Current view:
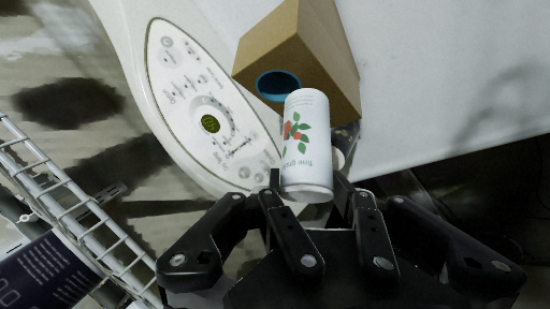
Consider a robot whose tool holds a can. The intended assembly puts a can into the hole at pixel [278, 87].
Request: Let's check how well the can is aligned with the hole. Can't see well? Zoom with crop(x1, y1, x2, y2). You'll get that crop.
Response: crop(200, 30, 410, 240)
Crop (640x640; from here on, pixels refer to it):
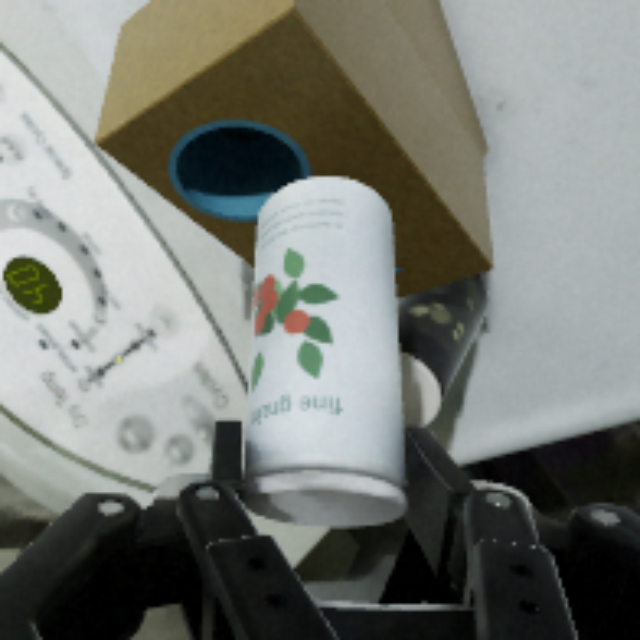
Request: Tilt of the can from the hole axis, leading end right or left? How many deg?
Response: 0 deg
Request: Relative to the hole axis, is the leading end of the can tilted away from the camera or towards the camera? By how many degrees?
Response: 0 deg
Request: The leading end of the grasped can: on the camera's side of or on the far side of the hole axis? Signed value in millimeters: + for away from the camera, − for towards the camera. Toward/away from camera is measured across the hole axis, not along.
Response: -8.0
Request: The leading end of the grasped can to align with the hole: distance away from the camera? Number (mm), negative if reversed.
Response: 8.0
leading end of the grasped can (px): (323, 220)
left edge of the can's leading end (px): (258, 217)
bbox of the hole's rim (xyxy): [176, 126, 302, 217]
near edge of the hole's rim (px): (238, 126)
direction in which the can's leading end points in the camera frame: [0.08, -0.91, 0.41]
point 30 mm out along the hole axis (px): (231, 248)
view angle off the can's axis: 51 deg
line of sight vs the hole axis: 48 deg
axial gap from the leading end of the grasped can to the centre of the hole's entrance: 23.3 mm
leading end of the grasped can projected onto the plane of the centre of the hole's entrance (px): (325, 162)
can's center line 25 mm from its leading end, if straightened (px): (321, 288)
